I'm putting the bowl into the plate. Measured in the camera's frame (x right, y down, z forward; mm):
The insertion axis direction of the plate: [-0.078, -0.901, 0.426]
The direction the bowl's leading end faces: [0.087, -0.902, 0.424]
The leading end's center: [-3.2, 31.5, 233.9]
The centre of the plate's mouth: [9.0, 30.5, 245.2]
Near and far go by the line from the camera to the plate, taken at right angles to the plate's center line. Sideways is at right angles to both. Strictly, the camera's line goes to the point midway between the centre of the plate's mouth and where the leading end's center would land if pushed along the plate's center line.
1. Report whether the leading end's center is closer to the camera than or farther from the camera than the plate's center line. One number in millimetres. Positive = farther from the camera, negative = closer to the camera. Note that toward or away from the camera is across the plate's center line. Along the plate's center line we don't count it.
-10.2
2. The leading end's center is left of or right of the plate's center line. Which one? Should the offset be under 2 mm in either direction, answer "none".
left
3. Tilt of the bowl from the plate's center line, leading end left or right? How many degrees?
9.4 deg right
